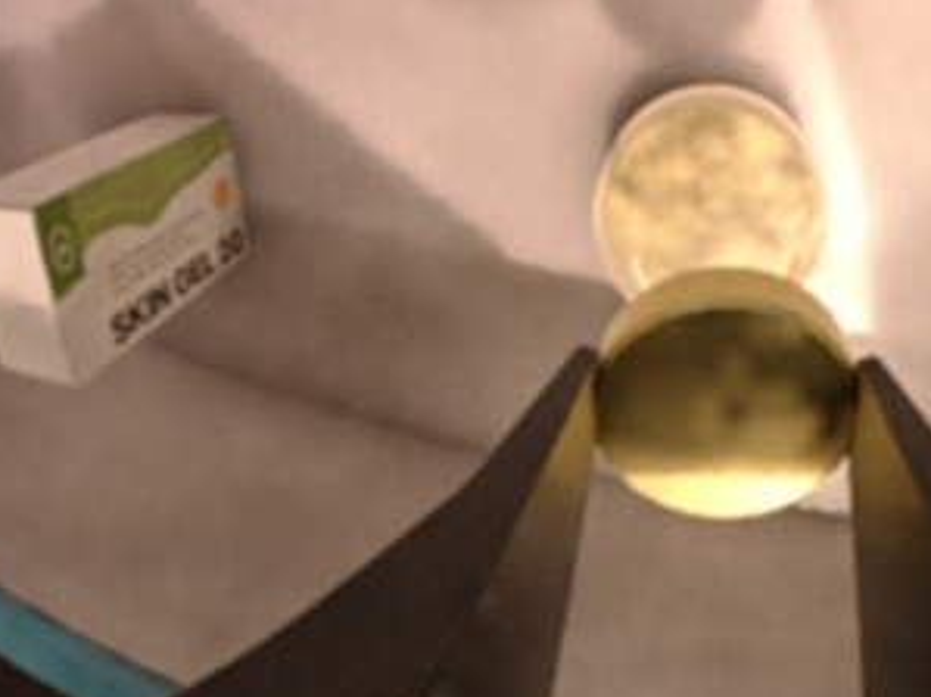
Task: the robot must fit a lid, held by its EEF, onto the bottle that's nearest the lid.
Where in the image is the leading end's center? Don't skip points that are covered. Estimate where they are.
(725, 380)
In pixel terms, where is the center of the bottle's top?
(711, 271)
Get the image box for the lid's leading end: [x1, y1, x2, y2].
[597, 266, 851, 477]
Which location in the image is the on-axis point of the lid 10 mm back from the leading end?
(725, 421)
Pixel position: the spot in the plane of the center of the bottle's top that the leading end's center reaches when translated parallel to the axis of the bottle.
(723, 295)
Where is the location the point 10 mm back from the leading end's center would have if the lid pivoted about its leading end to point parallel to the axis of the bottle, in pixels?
(725, 419)
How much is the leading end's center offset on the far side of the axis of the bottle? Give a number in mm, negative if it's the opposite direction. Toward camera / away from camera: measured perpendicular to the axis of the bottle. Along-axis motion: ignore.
4.8
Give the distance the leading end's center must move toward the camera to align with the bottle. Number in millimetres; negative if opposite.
4.8
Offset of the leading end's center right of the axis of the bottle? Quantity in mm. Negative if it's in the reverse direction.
2.1
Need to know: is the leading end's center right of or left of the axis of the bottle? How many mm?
right, 2.1 mm
